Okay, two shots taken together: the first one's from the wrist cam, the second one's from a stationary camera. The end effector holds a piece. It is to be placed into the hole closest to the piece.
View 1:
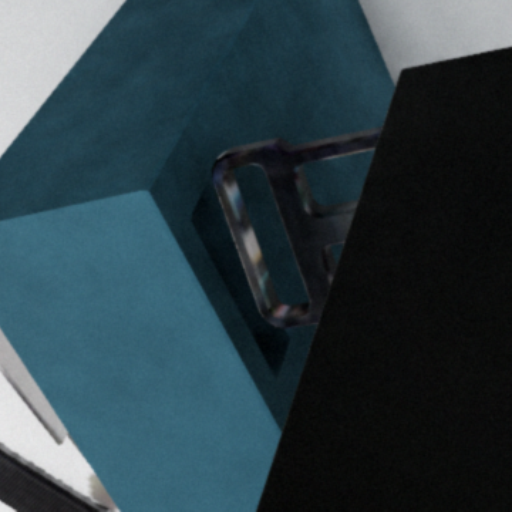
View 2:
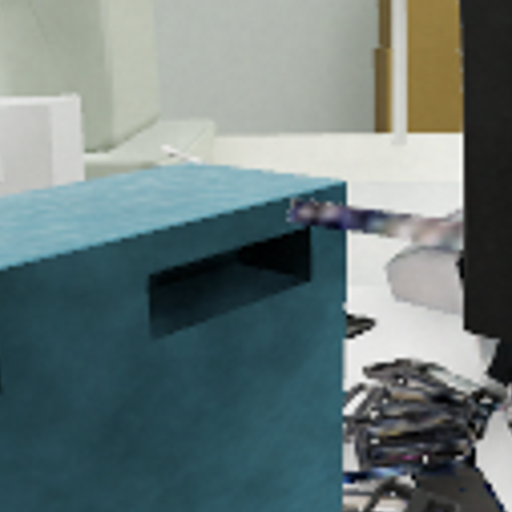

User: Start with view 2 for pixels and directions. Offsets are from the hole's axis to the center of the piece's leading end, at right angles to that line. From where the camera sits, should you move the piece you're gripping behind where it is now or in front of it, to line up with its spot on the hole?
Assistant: In front
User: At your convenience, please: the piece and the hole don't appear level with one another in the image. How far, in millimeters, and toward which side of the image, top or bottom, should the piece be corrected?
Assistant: Toward the bottom, 9.1 mm
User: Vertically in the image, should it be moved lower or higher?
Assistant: Lower
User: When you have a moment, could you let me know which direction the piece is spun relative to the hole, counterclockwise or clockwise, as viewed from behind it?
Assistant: Clockwise
